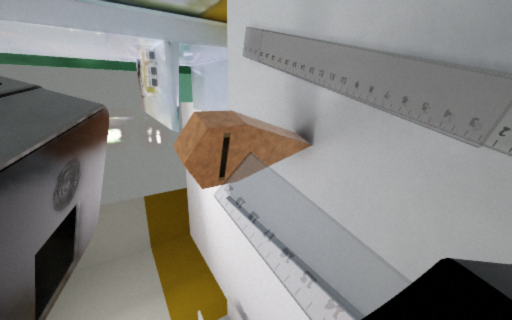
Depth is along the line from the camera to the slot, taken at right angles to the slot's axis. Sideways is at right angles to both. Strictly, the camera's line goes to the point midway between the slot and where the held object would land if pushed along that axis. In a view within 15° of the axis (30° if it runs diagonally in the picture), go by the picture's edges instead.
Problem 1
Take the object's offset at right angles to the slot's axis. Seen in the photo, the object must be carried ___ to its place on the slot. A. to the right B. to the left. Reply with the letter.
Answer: A
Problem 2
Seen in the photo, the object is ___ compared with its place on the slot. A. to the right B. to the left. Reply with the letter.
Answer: B
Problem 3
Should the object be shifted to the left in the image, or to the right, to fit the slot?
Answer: It should be shifted to the right.
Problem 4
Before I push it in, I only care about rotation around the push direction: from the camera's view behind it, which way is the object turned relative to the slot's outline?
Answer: Clockwise
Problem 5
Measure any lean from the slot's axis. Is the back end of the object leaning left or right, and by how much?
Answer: Right, 6°
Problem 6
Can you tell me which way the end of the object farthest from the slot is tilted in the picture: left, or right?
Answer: Right
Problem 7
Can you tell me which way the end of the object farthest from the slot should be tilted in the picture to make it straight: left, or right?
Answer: Left
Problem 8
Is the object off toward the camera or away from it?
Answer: toward
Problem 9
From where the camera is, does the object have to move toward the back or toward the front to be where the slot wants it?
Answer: back
